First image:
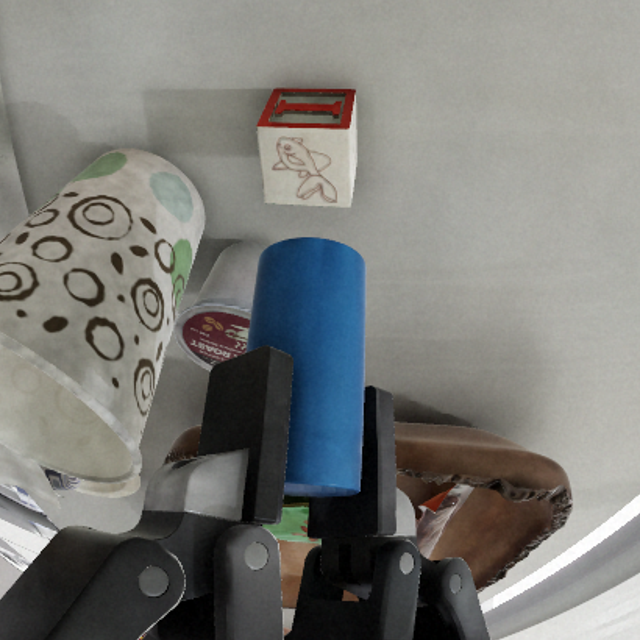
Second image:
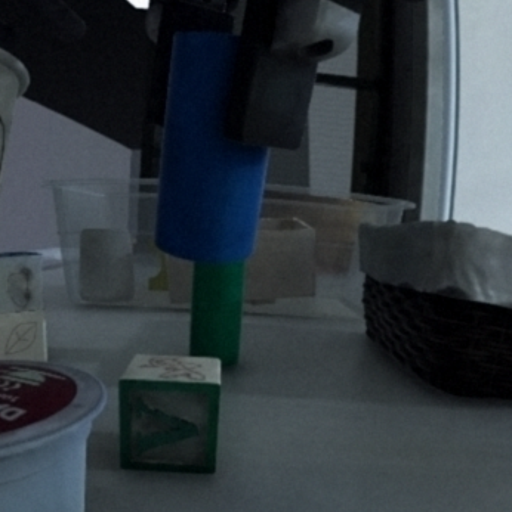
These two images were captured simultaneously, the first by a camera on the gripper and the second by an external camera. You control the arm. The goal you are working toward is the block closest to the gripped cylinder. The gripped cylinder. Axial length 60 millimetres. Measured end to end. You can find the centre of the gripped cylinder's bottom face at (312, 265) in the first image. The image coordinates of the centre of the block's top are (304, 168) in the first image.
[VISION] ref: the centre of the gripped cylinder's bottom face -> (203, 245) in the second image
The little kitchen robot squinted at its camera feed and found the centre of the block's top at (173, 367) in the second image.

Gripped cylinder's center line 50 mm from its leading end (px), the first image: (296, 448)
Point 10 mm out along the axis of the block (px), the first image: (299, 186)
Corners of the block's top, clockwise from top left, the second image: (134, 353), (220, 357), (221, 383), (118, 378)
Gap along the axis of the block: 0.039 m
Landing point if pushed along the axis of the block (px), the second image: (197, 373)
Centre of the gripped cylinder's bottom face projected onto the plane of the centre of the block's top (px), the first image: (328, 184)
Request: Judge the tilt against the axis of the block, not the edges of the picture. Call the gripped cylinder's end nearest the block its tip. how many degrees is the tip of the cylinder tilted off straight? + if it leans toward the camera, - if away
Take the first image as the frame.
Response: +15.3°
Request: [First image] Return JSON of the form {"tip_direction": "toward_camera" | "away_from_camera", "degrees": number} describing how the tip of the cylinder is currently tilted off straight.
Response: {"tip_direction": "toward_camera", "degrees": 15.3}
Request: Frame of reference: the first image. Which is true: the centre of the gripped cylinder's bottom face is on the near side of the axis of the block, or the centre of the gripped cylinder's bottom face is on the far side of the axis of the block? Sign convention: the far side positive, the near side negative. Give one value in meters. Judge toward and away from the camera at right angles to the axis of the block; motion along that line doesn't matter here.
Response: +0.004
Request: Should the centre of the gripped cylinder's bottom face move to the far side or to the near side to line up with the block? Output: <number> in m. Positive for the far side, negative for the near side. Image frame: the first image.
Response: -0.004
